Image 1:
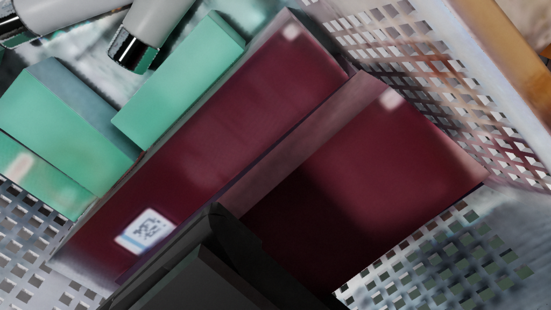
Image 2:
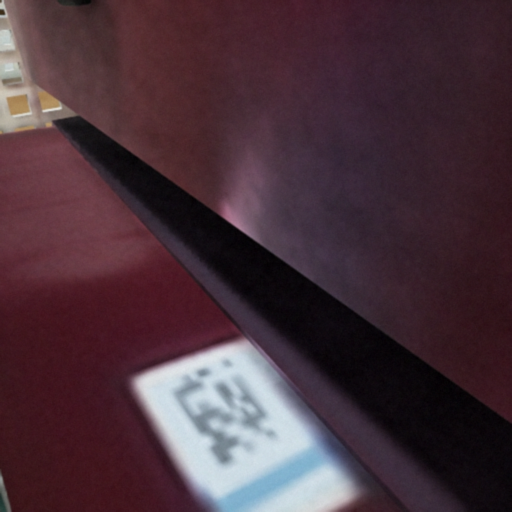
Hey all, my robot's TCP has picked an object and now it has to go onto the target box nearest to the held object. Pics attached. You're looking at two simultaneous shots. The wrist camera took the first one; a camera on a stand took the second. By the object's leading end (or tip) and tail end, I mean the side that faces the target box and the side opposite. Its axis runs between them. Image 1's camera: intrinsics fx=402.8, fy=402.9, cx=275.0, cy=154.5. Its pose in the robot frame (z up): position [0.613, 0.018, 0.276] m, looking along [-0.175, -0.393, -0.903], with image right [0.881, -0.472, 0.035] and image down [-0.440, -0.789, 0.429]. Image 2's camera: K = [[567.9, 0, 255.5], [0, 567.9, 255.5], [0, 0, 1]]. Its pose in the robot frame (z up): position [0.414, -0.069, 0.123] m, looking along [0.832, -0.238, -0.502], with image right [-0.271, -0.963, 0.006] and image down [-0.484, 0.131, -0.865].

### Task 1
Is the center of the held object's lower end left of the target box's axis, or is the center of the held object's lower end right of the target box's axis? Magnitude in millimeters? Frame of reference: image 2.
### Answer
left, 5 mm
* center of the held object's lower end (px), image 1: (256, 228)
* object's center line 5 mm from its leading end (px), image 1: (255, 232)
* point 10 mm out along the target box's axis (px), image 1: (256, 222)
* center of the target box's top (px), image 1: (257, 213)
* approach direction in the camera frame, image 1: [-0.03, -0.43, 0.90]

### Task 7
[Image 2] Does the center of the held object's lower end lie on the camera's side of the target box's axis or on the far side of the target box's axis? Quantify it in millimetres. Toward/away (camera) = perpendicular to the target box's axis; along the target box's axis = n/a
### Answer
far side, 1 mm

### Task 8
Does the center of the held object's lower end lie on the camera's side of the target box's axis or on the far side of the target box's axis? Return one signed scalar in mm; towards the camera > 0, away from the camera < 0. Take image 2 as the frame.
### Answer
-1
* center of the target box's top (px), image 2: (254, 206)

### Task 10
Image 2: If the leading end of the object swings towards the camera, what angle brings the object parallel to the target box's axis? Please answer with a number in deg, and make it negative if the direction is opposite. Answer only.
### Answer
+0.4
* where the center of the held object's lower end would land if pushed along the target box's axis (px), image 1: (256, 206)
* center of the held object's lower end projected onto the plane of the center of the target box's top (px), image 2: (233, 204)
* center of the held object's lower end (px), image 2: (232, 114)

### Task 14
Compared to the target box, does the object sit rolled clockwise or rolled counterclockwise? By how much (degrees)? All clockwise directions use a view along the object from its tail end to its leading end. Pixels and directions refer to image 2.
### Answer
counterclockwise, 0.6 degrees

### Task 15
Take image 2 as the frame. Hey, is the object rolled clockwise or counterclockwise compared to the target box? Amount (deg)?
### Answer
counterclockwise, 0.6 degrees

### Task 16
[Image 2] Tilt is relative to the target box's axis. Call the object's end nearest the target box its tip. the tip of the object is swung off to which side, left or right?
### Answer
right

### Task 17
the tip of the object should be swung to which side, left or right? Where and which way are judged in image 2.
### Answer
left
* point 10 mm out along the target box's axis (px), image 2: (254, 169)
